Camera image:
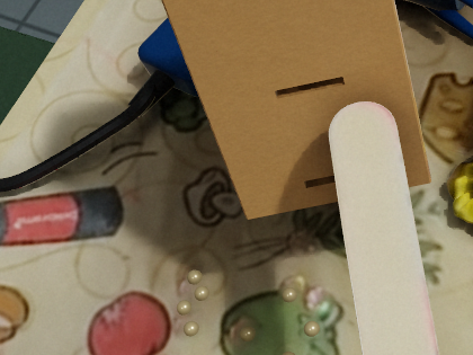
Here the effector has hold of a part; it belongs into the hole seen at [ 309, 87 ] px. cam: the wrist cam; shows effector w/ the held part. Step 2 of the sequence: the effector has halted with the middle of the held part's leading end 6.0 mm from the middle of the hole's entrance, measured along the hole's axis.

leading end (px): (357, 103)
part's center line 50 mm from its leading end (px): (396, 331)
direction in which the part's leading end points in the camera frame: [-0.15, -0.89, 0.43]
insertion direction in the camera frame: [-0.07, -0.62, 0.78]
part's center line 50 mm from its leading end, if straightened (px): (376, 271)
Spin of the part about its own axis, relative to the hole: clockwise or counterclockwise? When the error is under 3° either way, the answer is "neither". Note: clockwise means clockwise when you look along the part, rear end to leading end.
neither
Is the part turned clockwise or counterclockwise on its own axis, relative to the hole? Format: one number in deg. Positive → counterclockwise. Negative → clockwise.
0
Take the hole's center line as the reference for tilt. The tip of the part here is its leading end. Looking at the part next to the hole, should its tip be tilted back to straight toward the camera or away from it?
Its tip should be tilted back away from the camera.
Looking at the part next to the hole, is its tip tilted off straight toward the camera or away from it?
Its tip is tilted off toward the camera.
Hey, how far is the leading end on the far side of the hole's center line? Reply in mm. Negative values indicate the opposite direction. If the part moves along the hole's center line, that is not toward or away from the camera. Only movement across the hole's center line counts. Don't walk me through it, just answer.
0.8
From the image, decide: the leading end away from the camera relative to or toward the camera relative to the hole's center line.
away
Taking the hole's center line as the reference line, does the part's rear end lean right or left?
right
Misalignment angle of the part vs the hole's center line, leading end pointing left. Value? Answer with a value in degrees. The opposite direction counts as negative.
4
